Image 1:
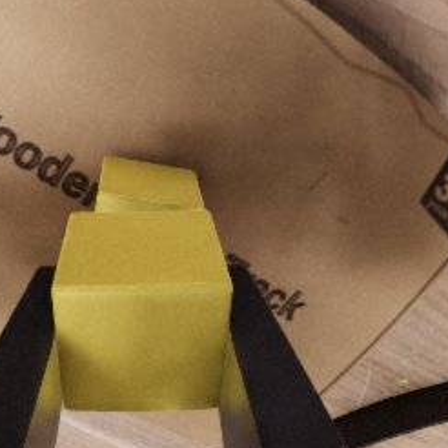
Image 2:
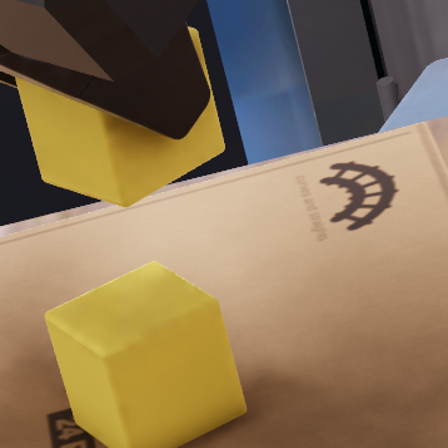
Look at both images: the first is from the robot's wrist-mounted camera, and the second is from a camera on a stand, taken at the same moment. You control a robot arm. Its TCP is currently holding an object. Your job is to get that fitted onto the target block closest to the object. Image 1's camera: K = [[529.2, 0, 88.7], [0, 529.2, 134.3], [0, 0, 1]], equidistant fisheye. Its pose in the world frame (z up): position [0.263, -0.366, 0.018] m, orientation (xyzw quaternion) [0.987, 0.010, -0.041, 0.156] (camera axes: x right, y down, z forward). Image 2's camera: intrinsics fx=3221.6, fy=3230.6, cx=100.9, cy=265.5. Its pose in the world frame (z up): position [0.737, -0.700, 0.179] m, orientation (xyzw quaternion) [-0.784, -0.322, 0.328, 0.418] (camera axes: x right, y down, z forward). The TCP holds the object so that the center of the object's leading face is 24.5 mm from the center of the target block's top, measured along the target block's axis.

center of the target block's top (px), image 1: (142, 248)
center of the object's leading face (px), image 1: (140, 269)
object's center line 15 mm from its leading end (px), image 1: (141, 316)
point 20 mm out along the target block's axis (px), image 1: (142, 297)
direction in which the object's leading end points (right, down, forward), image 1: [0.07, -0.29, 0.95]
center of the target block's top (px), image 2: (129, 305)
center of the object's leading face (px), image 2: (134, 167)
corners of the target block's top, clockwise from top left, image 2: (40, 312), (155, 257), (220, 297), (102, 354)
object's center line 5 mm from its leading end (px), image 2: (128, 143)
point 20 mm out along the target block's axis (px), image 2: (103, 211)
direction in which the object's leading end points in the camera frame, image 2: [0.23, 0.87, 0.44]
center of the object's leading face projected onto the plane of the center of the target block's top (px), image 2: (165, 281)
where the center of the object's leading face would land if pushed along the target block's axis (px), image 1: (140, 212)
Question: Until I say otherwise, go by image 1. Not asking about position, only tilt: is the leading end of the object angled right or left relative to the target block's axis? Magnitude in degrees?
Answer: 1 degree left
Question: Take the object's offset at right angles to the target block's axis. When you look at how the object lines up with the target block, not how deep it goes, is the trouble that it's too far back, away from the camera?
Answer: No
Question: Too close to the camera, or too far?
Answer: Too close.
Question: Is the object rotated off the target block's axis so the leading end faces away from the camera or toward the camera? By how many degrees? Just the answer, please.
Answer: 1 degree away
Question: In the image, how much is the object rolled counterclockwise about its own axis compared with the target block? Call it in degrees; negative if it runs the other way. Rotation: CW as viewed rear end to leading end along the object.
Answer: +12
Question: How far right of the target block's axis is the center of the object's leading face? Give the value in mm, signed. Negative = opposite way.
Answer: -0.4
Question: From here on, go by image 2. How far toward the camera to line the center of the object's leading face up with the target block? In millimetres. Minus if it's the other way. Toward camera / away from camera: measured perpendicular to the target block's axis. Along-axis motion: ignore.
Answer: +5.7
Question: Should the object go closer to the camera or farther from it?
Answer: Closer
